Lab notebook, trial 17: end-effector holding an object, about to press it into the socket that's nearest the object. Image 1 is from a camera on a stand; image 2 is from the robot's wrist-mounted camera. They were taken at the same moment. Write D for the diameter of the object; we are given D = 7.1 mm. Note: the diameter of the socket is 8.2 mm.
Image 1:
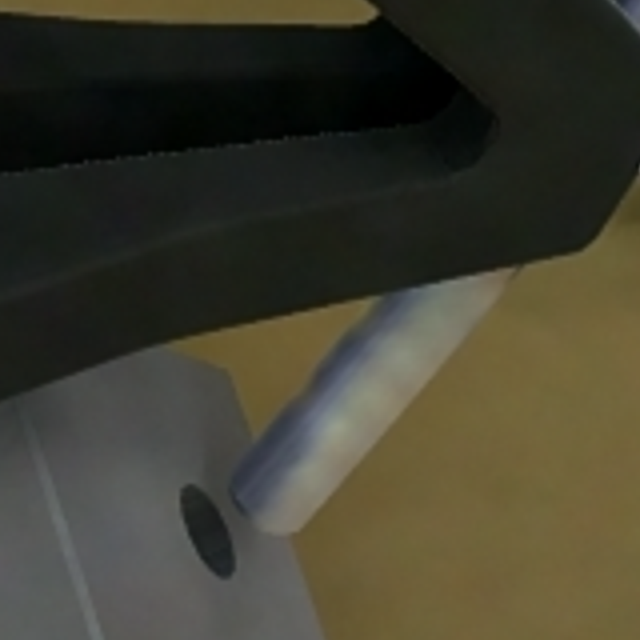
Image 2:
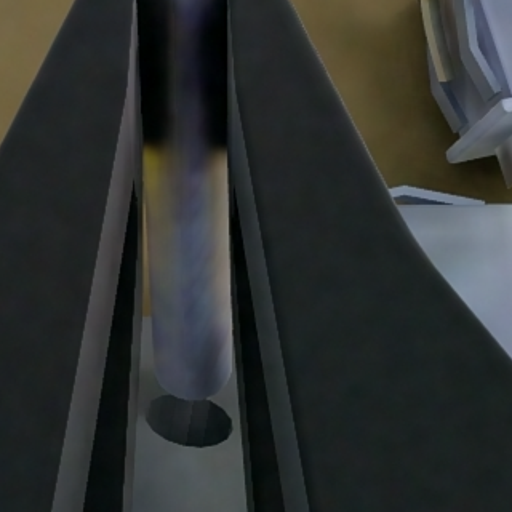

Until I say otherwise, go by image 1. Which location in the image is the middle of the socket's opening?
[208, 531]
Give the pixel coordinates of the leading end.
[260, 506]
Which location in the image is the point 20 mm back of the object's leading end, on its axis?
[412, 324]
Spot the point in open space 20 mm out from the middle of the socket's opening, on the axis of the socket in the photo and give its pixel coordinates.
[429, 428]
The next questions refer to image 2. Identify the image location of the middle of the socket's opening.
[188, 419]
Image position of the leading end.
[192, 372]
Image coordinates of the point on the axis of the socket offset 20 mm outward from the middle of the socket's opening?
[222, 224]
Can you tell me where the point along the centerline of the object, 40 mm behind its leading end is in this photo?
[183, 44]
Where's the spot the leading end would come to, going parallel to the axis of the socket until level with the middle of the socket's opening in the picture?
[185, 417]
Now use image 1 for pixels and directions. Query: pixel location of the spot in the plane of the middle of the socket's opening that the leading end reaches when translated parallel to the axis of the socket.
[209, 530]
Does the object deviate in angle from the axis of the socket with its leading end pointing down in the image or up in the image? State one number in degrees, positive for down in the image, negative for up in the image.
21
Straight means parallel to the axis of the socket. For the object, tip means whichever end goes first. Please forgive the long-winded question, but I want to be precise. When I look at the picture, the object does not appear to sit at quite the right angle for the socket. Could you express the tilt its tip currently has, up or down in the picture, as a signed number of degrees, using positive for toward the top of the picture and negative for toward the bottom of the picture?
-21°
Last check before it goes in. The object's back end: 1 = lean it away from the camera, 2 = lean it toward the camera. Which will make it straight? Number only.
1
